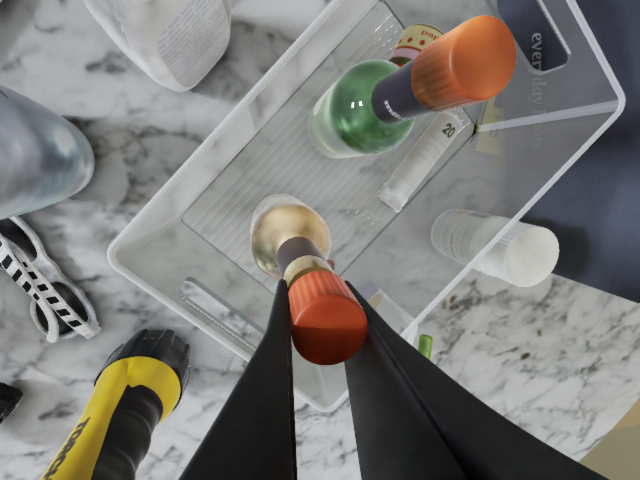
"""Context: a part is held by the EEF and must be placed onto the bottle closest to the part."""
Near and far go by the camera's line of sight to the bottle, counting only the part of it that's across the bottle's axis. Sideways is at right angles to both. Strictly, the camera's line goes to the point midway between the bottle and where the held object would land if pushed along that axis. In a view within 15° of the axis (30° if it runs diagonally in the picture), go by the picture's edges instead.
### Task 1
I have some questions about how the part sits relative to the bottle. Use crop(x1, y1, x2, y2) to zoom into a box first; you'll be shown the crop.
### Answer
crop(230, 250, 340, 360)
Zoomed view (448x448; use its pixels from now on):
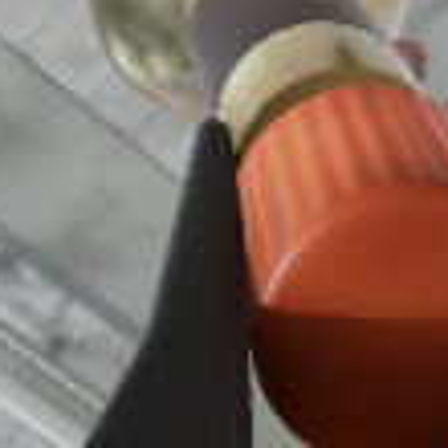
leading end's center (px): (360, 210)
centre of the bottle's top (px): (344, 173)
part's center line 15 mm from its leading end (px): (394, 289)
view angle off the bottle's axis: 25°
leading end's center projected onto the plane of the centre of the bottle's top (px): (353, 193)

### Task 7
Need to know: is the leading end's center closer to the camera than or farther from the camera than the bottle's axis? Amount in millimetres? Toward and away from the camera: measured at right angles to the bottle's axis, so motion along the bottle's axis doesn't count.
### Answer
2 mm farther

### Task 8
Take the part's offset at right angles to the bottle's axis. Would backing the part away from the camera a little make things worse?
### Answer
Yes
